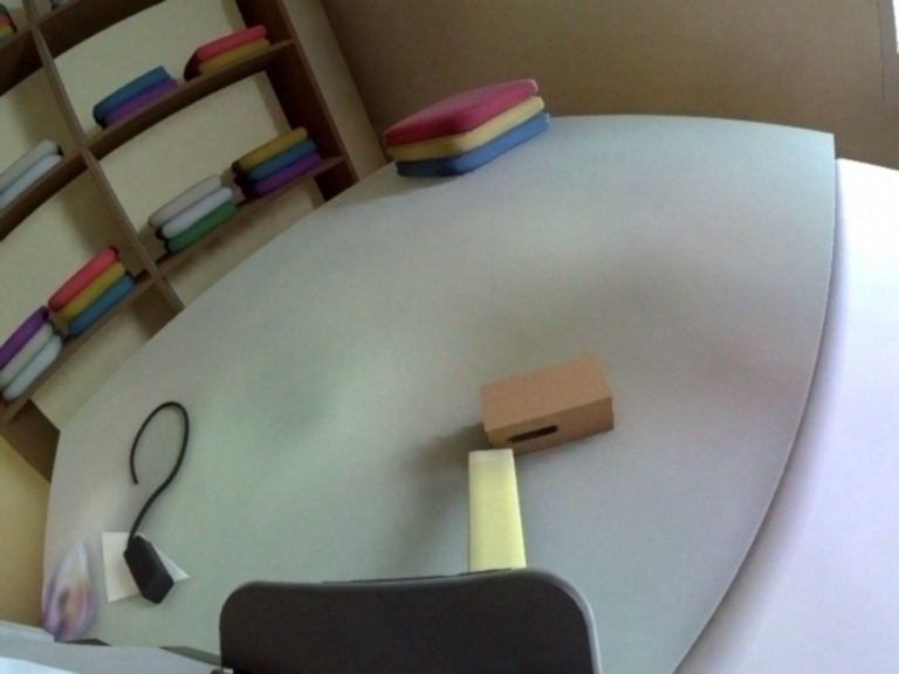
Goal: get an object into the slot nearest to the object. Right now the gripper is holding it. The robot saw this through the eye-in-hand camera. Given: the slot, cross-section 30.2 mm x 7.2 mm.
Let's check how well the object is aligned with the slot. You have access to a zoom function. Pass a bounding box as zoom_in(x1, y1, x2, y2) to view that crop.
zoom_in(400, 360, 630, 590)
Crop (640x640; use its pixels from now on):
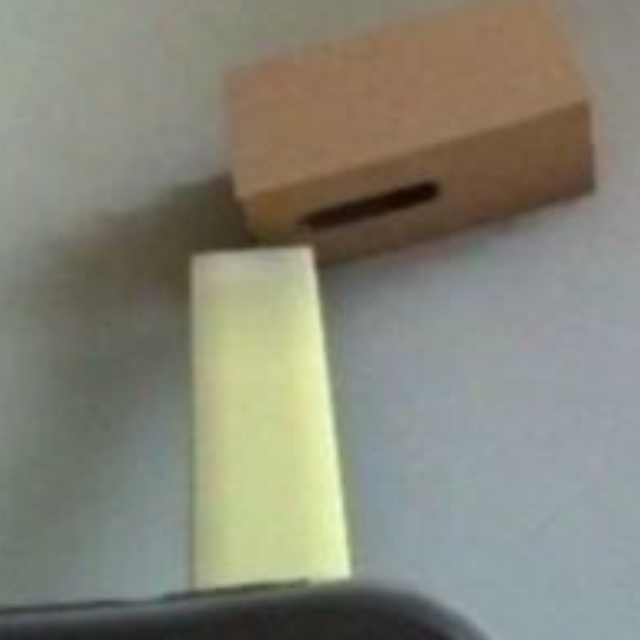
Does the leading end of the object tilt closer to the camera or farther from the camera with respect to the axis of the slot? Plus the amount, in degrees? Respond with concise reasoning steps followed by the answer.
If it were straight, the object would be seen about 54° from end-on
It's seen about 42° from end-on
Its back end leans 54 - 42 = 12° closer to the camera, so its leading end points farther from the camera
Answer: Farther, 12°
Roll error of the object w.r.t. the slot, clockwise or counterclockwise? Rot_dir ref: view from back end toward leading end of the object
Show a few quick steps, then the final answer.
Across its leading end, its midline runs from [189, 259] to [311, 251]
Matched to the slot, that would run from [192, 269] to [309, 241]
So it's rolled about 13° clockwise
Answer: Clockwise
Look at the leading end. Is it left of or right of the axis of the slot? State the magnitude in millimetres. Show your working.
Leading end at [250, 255], slot at [369, 207]
Gap along the axis ≈ 3.9 mm
Pushed straight in, it lands at [248, 241]
Its miss has a component of 124.7 px left
Scale that way ≈ 4.69 px/mm
Offset = 124.7 / 4.69 = 26.6 mm
Answer: Left, 26.6 mm
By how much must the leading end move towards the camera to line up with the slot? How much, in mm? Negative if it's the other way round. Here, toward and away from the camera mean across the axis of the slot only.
+4.2
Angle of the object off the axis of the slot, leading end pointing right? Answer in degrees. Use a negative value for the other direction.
+1
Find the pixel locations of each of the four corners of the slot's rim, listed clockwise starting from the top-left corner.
[296, 216], [435, 178], [440, 198], [304, 235]
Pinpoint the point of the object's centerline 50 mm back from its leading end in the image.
[261, 437]
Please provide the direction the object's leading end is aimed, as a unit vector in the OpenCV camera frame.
[0.03, -0.44, 0.90]
